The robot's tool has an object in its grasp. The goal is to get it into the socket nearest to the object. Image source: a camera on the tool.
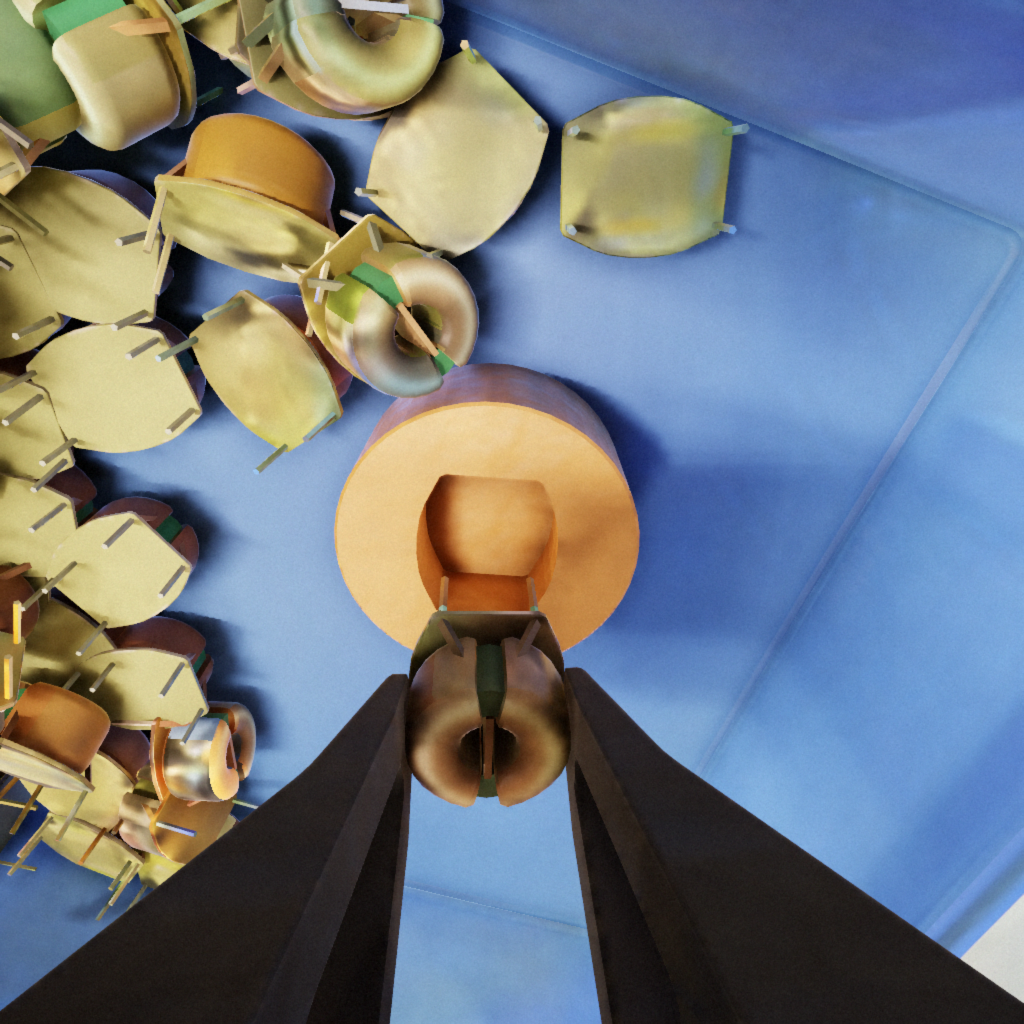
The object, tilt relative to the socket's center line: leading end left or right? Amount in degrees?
left, 3°
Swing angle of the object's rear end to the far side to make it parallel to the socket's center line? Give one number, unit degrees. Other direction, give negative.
1
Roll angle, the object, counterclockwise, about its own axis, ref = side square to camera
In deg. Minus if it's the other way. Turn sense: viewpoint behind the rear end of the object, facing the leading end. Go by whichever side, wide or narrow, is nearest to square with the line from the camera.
-3
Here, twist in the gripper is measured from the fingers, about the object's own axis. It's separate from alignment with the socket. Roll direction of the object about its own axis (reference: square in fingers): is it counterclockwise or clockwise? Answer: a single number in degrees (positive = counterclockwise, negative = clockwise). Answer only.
-3
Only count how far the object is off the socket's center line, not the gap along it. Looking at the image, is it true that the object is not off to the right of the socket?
No
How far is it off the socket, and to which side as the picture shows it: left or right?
1.0 mm to the right
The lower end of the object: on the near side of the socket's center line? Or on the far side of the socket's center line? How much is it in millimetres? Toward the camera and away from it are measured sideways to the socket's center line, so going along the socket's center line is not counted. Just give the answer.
far side, 7.6 mm
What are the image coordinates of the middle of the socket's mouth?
[486, 549]
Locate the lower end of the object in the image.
[485, 641]
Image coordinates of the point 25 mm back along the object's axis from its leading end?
[488, 736]
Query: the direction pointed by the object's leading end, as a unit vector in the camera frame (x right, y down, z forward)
[-0.05, -0.44, 0.90]
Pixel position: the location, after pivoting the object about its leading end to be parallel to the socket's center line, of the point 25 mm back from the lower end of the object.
[479, 737]
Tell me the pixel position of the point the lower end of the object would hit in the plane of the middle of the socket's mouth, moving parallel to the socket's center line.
[489, 580]
